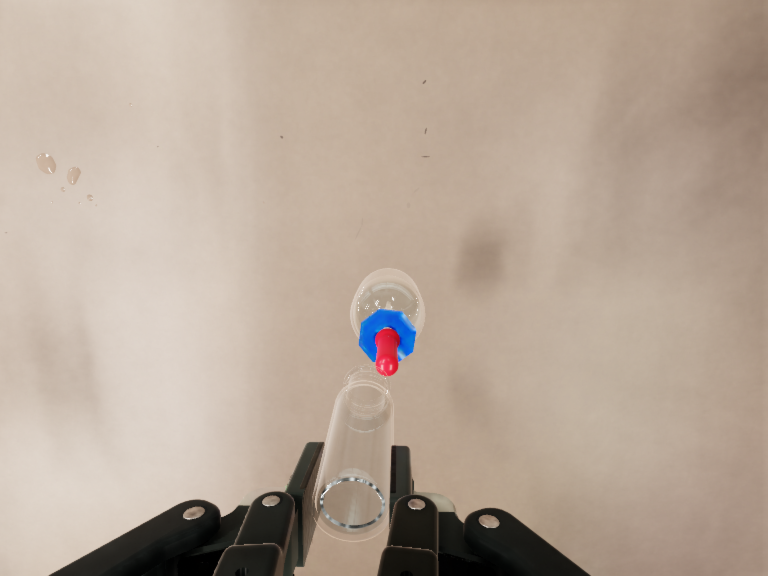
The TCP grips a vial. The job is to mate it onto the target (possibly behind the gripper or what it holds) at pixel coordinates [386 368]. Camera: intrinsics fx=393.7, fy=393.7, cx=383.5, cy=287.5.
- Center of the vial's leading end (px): (367, 384)
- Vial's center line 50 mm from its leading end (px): (358, 458)
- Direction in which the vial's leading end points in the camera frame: [0.03, -0.32, 0.95]
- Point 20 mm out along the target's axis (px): (386, 386)
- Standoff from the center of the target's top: 16 mm
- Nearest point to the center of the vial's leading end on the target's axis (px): (386, 382)
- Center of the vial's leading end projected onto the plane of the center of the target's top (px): (368, 370)
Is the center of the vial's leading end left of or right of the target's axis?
Left
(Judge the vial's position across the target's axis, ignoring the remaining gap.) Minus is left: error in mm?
-10 mm
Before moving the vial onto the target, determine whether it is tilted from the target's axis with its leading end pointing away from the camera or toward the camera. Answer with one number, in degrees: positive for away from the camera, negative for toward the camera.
-6
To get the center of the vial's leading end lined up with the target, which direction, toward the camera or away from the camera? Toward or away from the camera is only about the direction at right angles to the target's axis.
Toward
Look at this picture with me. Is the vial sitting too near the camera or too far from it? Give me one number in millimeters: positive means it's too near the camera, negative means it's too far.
-2 mm
